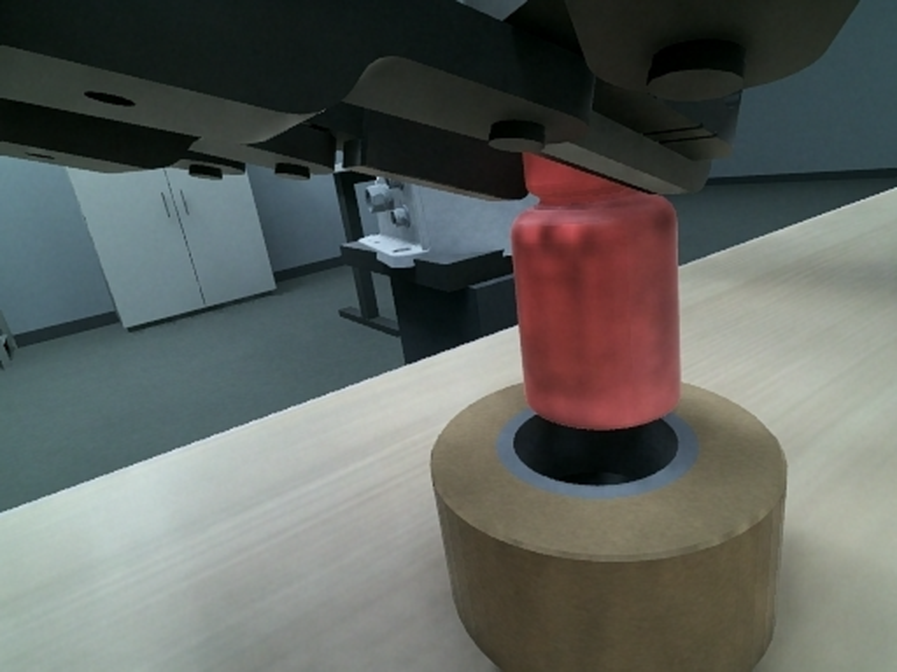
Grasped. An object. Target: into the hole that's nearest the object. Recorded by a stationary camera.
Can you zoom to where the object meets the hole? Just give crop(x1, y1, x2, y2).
crop(310, 30, 840, 560)
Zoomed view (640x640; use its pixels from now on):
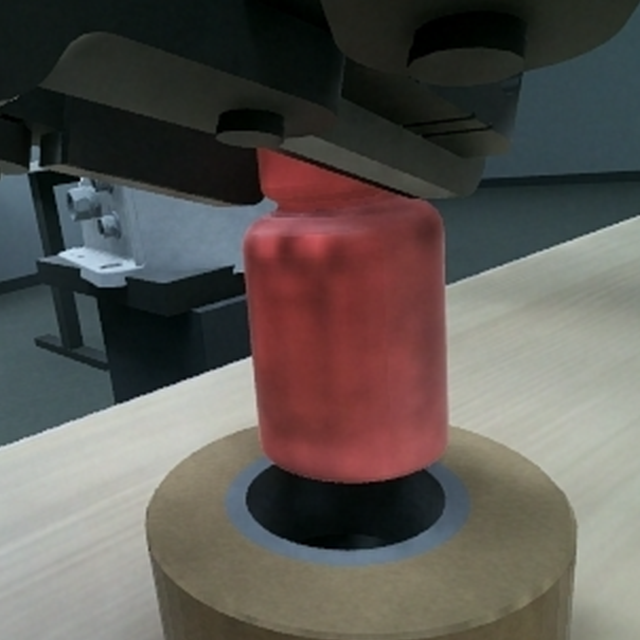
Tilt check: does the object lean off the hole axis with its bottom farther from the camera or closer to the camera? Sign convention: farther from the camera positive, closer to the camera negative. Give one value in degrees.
0
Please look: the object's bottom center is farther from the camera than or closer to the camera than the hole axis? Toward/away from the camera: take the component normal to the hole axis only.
Farther
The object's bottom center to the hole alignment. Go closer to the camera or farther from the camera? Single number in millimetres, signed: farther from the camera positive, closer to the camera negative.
-3.0
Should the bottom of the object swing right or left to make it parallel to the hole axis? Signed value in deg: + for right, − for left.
0
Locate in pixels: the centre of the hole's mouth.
[341, 492]
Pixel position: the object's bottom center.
[350, 440]
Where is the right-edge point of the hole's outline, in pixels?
[444, 492]
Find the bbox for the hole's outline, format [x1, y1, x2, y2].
[246, 449, 445, 550]
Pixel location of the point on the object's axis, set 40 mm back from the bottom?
[335, 184]
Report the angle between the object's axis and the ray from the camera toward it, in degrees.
64°
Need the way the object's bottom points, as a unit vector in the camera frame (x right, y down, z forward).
[0.14, 0.94, 0.31]
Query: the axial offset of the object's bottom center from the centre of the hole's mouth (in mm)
7.9 mm
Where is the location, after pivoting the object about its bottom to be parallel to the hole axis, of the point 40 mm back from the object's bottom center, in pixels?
[337, 184]
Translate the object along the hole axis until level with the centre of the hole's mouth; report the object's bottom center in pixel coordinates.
[353, 483]
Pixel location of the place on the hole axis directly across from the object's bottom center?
[338, 449]
